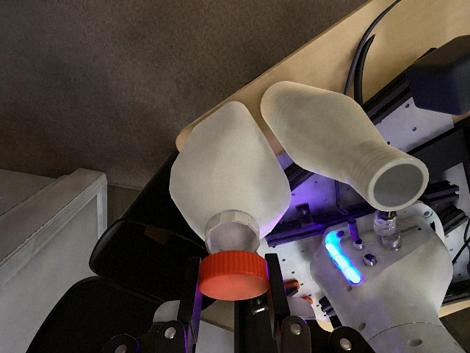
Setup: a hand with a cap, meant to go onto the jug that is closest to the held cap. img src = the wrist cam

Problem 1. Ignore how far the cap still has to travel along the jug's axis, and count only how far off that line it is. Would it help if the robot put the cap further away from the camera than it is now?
No

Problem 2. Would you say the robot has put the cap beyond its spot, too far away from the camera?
Yes

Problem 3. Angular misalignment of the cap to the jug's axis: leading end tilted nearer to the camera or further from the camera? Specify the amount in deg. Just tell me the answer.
nearer, 19°

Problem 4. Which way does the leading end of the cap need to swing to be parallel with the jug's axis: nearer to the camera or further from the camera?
further

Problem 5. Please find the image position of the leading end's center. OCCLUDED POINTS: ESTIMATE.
(233, 265)

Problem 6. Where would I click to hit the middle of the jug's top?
(232, 243)

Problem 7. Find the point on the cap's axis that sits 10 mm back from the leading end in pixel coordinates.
(233, 283)

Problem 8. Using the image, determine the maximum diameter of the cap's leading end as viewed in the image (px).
68 px

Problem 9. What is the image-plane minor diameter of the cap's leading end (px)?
30 px

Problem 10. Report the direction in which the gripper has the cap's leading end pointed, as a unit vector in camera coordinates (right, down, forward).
[-0.02, -0.70, 0.71]

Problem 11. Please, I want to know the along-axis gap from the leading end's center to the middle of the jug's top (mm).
11.5 mm

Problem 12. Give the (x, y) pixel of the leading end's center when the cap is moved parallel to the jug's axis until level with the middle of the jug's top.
(233, 251)

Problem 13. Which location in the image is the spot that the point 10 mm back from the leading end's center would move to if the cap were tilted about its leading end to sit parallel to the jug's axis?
(233, 279)

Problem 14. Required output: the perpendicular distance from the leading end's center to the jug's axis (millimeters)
6.9 mm
